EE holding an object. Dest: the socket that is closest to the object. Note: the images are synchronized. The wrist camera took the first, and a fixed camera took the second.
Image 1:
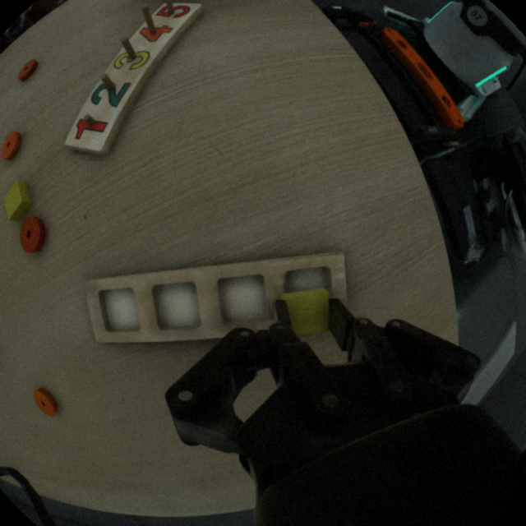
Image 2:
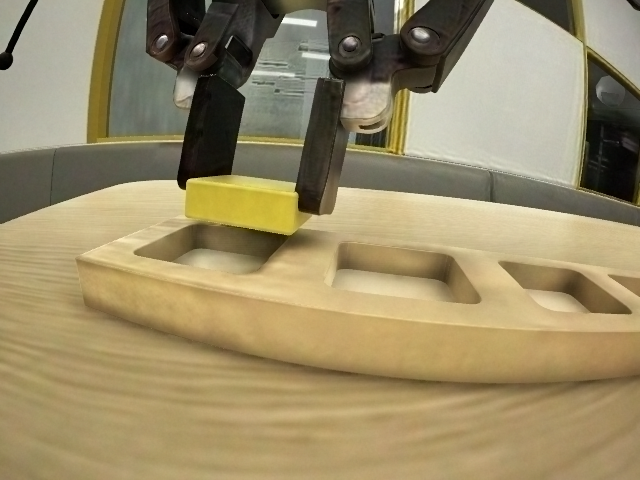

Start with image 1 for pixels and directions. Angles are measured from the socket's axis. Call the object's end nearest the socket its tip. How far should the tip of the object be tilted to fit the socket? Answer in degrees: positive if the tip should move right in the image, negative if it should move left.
-2.7°
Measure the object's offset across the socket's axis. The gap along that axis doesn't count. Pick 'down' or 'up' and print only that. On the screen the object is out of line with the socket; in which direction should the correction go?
up
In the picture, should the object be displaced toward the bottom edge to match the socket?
No
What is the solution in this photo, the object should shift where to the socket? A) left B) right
B
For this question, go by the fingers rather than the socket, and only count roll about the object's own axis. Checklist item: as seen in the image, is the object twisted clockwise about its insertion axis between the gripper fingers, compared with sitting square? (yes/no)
No
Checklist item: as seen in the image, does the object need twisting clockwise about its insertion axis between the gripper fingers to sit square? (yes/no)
Yes
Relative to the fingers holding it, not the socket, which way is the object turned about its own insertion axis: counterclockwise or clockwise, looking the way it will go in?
Counterclockwise
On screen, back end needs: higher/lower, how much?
Higher, 2.6°
